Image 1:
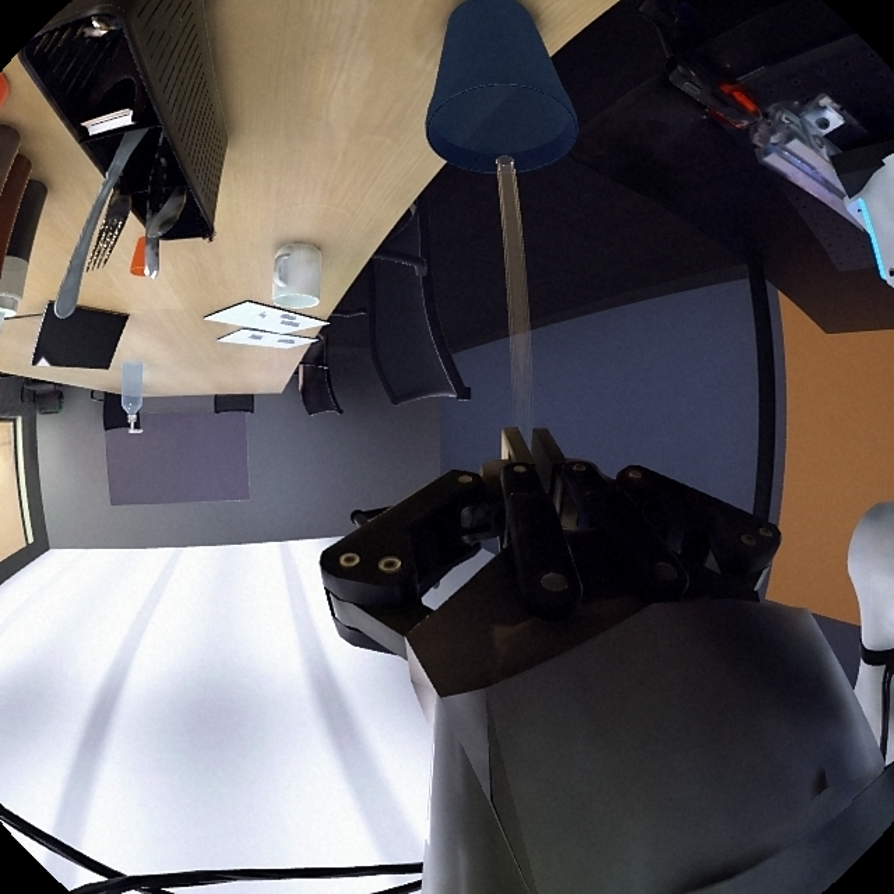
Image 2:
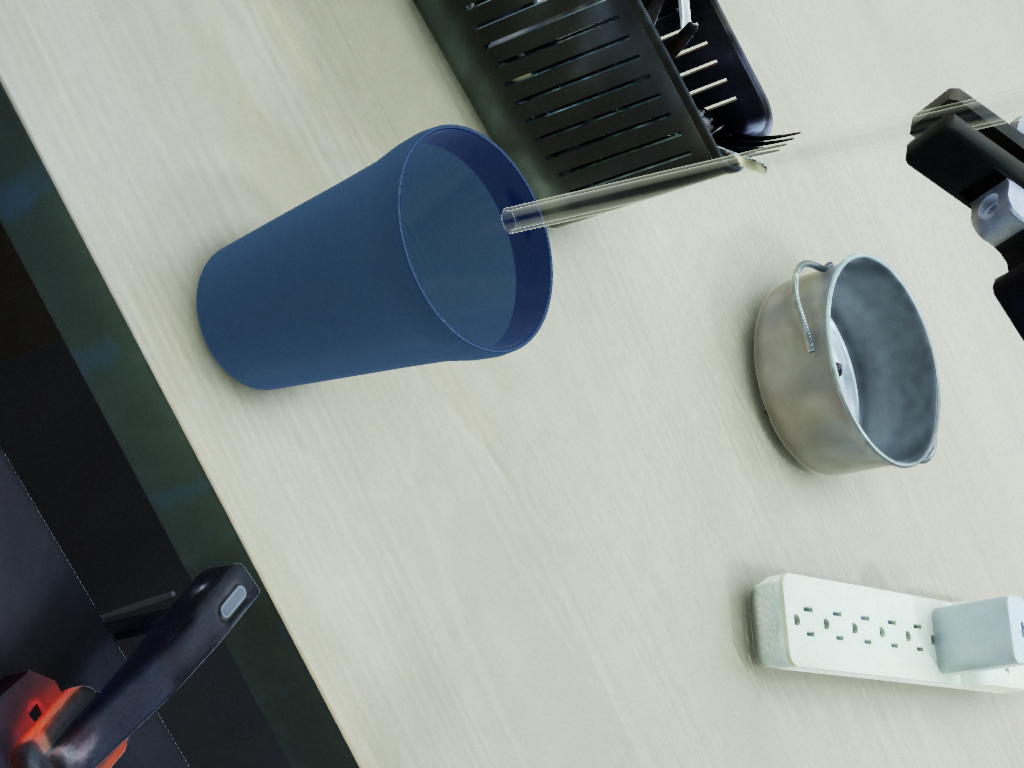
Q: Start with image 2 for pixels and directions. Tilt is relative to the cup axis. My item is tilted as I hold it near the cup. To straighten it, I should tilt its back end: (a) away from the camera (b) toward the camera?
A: b
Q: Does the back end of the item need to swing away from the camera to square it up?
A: No
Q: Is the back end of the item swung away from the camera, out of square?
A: Yes
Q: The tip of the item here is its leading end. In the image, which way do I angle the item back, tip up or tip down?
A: Tip down
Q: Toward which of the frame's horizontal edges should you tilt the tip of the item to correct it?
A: Toward the bottom edge
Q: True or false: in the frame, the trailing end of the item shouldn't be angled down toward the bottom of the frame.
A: True
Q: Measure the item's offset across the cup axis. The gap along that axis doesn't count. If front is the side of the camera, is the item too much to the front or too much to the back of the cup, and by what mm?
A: Too much to the front, 2.9 mm.
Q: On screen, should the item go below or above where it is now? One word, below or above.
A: below
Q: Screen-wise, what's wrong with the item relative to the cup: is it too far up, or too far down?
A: It's too far up on the screen.
